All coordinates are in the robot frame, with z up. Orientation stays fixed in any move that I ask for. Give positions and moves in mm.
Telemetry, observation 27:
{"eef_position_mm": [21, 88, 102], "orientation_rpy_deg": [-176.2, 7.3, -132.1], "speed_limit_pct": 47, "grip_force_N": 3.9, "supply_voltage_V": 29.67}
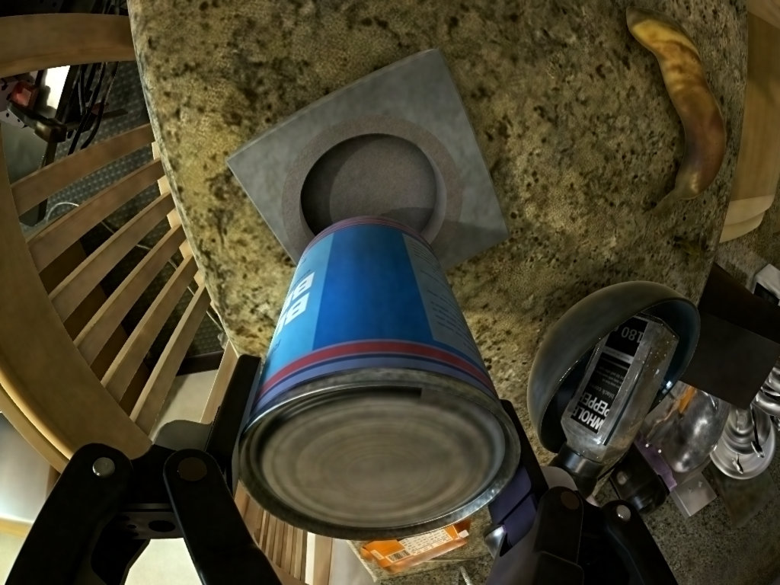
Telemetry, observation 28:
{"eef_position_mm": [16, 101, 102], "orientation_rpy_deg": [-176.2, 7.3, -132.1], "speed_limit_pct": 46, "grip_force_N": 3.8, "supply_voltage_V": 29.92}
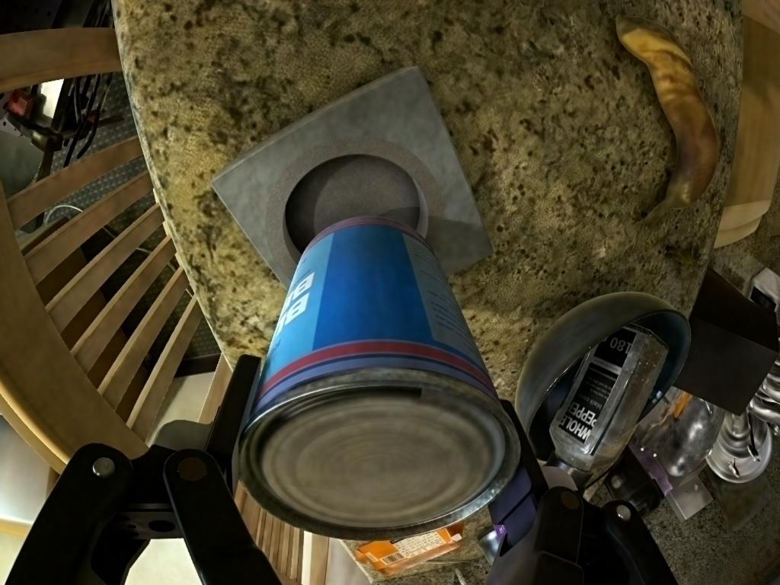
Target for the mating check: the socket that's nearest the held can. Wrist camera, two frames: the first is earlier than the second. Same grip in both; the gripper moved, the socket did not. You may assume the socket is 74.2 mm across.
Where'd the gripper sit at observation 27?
[21, 88, 102]

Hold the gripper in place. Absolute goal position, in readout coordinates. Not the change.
[16, 101, 102]
